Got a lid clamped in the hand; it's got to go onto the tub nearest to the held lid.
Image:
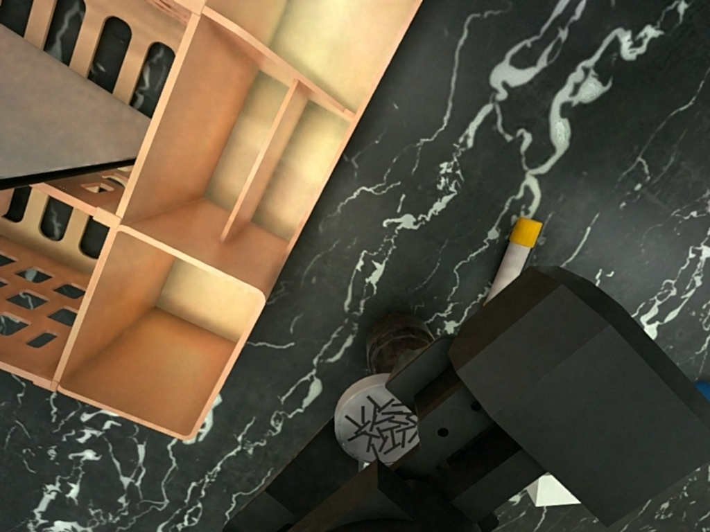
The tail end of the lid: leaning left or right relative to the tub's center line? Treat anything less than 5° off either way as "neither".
neither
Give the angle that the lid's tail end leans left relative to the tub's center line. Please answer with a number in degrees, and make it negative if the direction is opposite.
-1
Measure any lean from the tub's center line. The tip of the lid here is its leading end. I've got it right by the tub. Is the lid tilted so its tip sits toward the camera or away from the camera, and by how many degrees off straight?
Tip toward the camera, 3°
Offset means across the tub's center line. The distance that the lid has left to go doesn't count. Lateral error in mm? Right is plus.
-17.2 mm
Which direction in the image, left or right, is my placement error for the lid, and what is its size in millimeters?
Left, 17.2 mm
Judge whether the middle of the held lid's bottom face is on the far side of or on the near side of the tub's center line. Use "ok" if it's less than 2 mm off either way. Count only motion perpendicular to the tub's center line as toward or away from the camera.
Near side
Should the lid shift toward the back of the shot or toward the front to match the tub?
Toward the back
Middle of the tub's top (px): [405, 365]
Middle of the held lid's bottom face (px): [384, 414]
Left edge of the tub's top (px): [372, 373]
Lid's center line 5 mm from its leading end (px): [385, 422]
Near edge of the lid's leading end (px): [374, 373]
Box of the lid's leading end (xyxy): [334, 372, 433, 452]
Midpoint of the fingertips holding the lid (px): [378, 383]
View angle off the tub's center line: 34°
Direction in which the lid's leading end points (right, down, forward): [-0.06, -0.34, 0.94]
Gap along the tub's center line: 47.7 mm
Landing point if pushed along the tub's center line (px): [375, 360]
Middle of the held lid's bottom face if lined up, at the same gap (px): [421, 419]
